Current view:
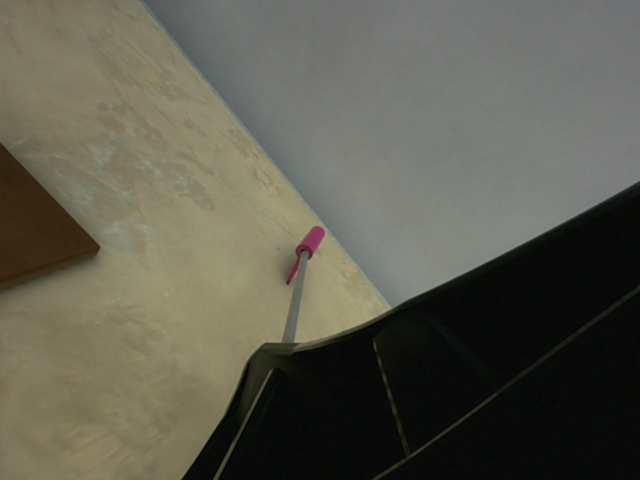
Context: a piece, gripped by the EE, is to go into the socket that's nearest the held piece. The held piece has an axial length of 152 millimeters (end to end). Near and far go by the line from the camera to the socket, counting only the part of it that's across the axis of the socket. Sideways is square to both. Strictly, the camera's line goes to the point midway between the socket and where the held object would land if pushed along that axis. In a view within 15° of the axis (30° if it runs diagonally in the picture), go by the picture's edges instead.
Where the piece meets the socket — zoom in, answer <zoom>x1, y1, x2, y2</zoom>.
<zoom>250, 190, 350, 290</zoom>
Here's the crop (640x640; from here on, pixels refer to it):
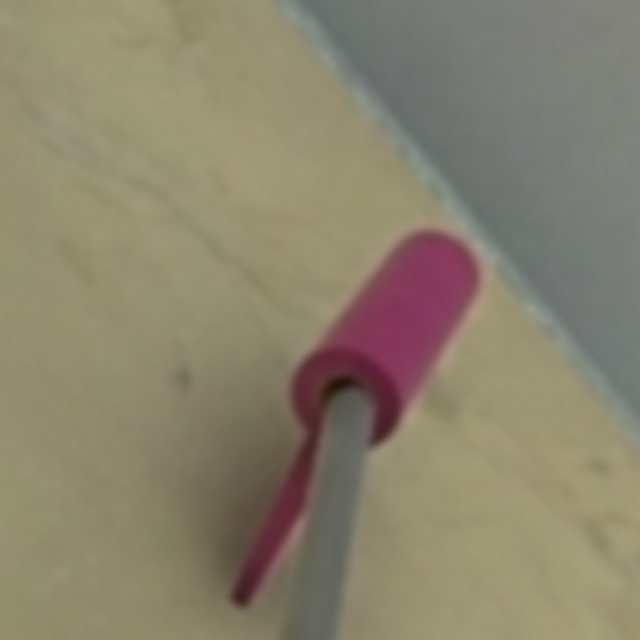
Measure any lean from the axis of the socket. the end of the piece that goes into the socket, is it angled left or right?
left
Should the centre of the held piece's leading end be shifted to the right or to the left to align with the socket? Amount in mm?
0.4 mm left
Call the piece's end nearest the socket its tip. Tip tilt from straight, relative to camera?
8° away from the camera.
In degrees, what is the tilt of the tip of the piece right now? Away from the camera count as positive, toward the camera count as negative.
+8°
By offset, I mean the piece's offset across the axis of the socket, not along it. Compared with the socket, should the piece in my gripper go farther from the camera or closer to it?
It should go farther from the camera.
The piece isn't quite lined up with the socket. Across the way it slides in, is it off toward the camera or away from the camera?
toward
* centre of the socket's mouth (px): (344,401)
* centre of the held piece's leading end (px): (354,392)
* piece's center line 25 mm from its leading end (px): (338,472)
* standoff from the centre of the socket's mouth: 2.4 mm
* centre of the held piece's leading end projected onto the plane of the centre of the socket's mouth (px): (359,385)
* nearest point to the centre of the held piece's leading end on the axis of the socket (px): (340,408)
